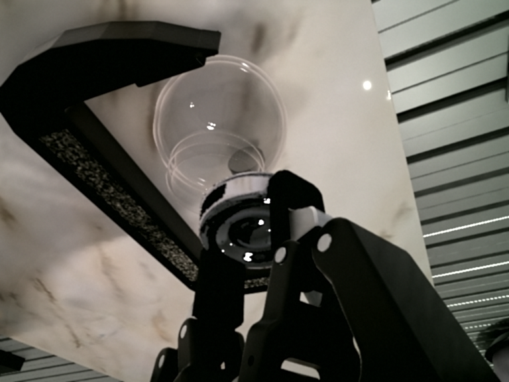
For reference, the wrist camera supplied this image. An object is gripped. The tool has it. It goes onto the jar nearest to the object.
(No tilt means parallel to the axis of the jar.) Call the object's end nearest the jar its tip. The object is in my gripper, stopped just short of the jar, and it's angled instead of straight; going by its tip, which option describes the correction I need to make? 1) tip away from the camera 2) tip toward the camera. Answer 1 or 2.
2
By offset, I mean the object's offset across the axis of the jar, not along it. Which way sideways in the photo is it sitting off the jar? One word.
right
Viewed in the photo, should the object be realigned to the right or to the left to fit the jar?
Left
